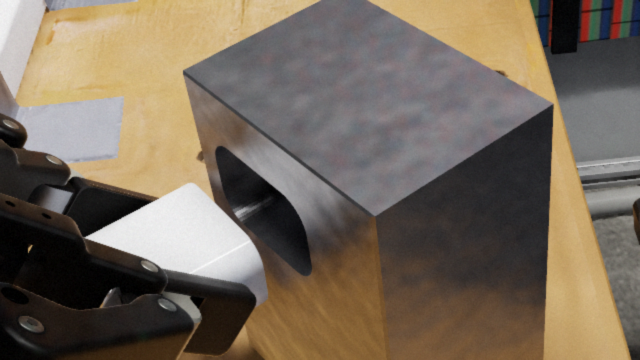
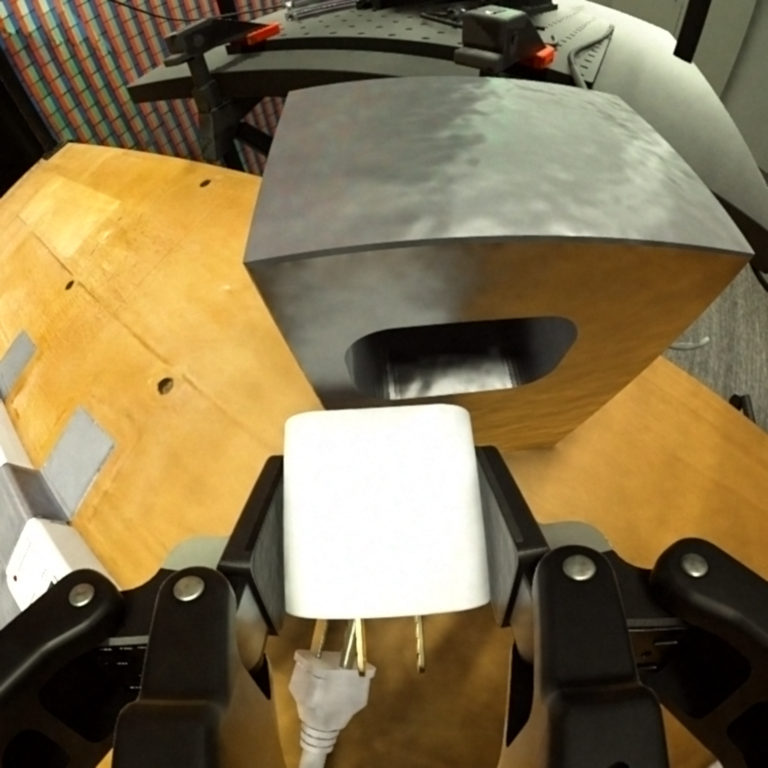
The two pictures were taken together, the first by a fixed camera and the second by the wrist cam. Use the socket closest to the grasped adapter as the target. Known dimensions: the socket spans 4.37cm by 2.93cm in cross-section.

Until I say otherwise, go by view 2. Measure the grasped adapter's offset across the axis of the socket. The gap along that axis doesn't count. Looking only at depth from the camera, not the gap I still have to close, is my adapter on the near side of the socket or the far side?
It's on the far side.
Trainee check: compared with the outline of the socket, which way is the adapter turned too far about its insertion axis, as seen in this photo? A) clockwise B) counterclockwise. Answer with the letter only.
A
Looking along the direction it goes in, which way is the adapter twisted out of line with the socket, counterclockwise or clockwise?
It's twisted 3° clockwise out of line.
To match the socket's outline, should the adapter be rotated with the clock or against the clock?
against
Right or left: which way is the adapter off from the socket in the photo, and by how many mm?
Left, 20 mm
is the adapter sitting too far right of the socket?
no
